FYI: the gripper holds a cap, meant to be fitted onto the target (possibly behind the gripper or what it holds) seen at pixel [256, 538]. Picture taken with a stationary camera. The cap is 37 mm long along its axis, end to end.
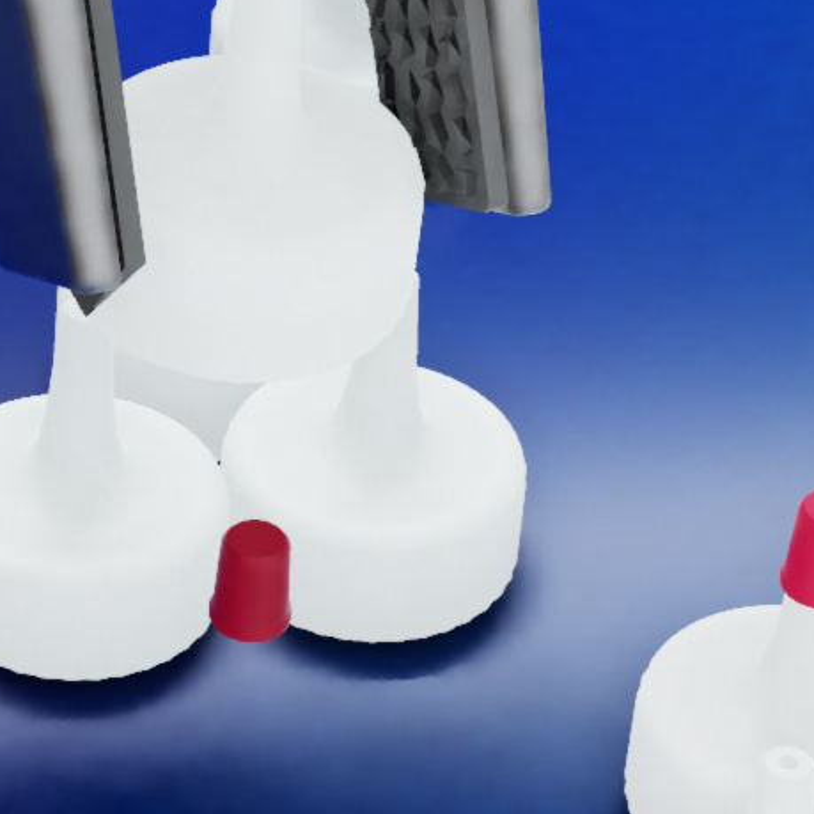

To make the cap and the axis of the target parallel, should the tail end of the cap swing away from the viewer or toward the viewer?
away

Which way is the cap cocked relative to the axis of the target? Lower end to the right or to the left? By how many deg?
1 degree left

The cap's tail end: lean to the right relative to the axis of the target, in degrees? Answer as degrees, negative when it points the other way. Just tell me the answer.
1

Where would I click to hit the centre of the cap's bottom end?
(237, 267)

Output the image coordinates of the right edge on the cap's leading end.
(412, 285)

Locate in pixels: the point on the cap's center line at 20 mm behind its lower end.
(256, 102)

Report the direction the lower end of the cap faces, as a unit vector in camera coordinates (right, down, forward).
[-0.07, 0.74, 0.67]

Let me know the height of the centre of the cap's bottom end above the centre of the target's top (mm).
33.5

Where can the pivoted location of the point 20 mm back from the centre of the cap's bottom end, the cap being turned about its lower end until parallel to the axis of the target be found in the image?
(250, 95)

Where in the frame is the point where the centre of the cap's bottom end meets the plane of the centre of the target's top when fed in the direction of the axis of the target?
(216, 538)
